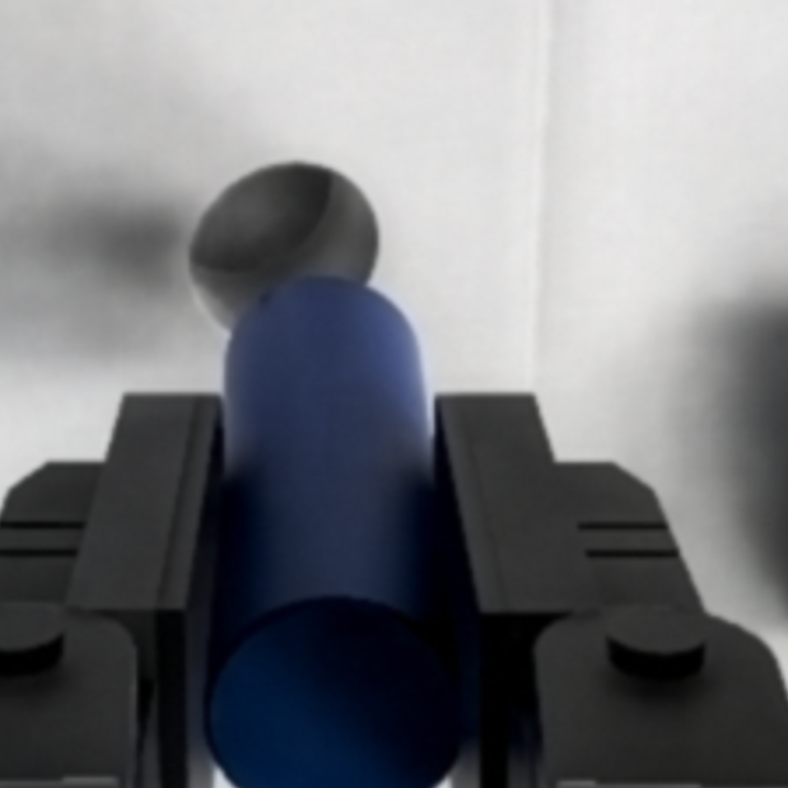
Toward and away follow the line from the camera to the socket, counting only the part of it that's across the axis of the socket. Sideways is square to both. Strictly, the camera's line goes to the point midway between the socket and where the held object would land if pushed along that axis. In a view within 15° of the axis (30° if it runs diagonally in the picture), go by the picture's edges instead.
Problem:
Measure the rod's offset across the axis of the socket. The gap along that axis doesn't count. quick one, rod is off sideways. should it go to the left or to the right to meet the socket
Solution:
to the right
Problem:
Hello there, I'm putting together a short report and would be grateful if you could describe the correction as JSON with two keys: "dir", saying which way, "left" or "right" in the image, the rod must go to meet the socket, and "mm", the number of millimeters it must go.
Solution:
{"dir": "right", "mm": 2.1}
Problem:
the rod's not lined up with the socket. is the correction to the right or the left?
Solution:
to the right
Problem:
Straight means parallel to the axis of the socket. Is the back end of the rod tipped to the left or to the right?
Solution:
left
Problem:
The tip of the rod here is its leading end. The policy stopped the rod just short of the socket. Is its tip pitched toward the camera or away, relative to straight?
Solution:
Its tip is pitched away from the camera.
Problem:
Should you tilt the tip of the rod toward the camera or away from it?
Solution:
toward
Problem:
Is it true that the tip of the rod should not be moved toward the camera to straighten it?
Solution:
No
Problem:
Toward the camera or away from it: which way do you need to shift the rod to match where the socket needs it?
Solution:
Toward
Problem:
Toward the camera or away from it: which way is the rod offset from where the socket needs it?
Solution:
Away
